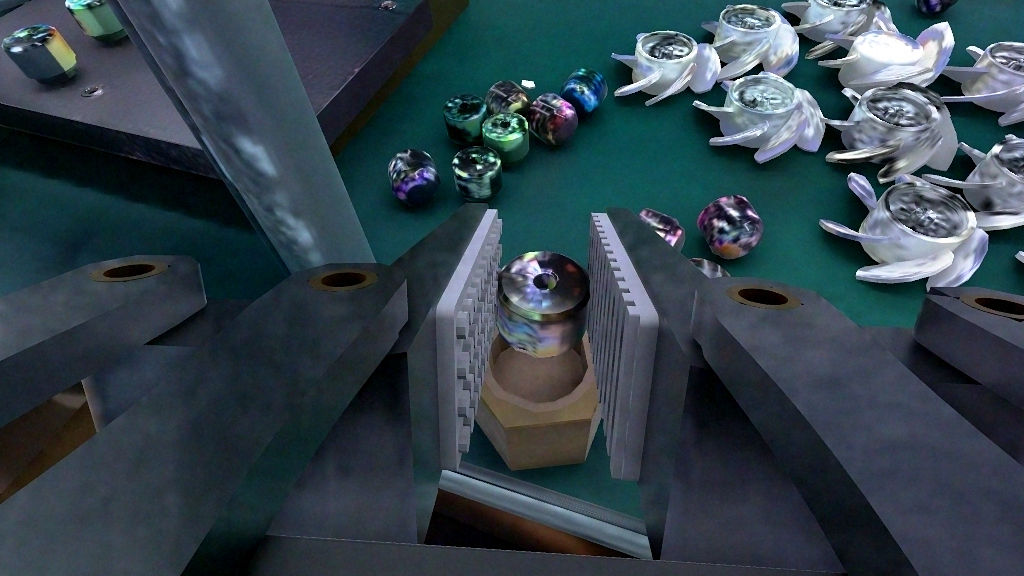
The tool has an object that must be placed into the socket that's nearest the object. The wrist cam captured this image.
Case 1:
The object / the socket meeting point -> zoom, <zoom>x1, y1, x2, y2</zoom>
<zoom>380, 190, 690, 500</zoom>
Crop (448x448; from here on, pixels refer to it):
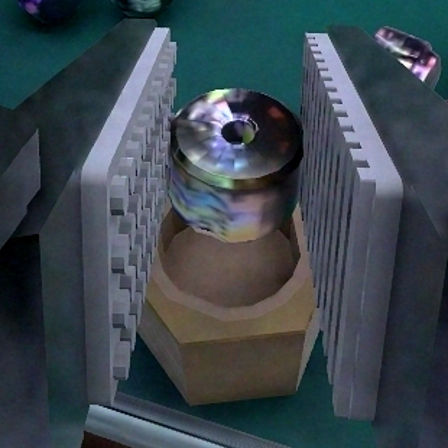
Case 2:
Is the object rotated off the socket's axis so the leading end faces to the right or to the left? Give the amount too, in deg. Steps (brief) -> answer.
Leading end at (231, 208)
10 mm back along its center line: (235, 164)
If it were straight, that would be at (230, 170)
The difference has a component of 4.8 px to the right
At about 7.14 px/mm, that's 4.8 / 7.14 = 0.7 mm
Its rear end leans asin(0.7 / 10) = 4° that way, so its leading end points to the left
Answer: 4° left
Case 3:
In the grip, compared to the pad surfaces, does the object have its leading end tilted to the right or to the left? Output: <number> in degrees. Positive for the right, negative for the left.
-1
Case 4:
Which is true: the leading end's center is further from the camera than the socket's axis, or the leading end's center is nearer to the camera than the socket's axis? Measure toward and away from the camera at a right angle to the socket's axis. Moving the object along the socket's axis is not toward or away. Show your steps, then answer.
Leading end at (231, 208), socket at (229, 241)
Gap along the axis ≈ 19.6 mm
Pushed straight in, it lands at (232, 268)
Its miss has a component of 26.9 px nearer to the camera
Scale that way ≈ 5.15 px/mm
Offset = 26.9 / 5.15 = 5.2 mm
Answer: Nearer
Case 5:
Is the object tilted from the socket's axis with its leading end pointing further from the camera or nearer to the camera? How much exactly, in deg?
6° nearer
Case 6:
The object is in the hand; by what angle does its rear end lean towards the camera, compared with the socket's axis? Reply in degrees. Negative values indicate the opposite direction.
-6
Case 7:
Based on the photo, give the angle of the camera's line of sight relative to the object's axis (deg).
38
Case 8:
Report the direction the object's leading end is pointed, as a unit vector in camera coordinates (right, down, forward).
[-0.01, 0.68, 0.73]
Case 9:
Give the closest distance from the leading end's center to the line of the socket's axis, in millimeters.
5.3
